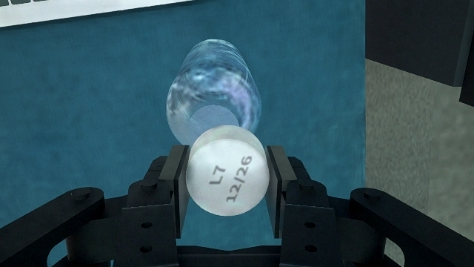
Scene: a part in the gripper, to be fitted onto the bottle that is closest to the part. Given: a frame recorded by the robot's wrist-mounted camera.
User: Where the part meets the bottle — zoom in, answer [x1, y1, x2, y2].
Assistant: [130, 80, 280, 230]
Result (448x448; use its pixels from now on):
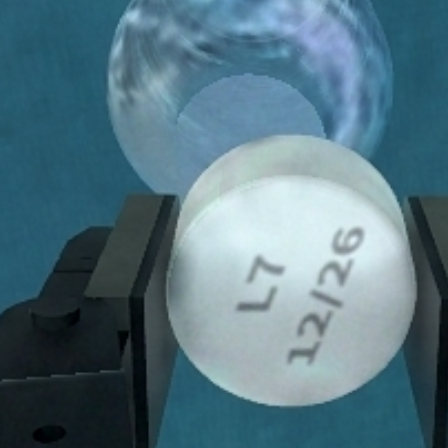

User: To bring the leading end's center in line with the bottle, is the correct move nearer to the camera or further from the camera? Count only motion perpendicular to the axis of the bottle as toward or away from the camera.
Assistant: Nearer

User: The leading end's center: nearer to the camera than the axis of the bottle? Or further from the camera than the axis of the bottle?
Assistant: Further

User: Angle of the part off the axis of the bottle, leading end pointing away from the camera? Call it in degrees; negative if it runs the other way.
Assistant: 1

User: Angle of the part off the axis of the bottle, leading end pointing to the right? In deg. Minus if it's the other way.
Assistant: 1

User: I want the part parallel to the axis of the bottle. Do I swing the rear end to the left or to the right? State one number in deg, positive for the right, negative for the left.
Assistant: 1

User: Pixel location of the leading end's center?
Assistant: (291, 244)

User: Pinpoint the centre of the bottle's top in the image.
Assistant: (249, 149)

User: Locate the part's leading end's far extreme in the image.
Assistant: (295, 348)

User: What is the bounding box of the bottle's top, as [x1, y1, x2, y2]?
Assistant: [173, 75, 325, 219]

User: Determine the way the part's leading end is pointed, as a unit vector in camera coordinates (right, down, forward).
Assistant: [-0.04, -0.30, 0.95]

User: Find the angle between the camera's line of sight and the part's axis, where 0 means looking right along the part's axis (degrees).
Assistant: 22 deg

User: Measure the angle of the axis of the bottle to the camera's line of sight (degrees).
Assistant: 18 deg

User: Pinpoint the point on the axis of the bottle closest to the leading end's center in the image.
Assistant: (250, 228)

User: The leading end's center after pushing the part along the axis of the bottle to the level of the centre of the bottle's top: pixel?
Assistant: (283, 162)
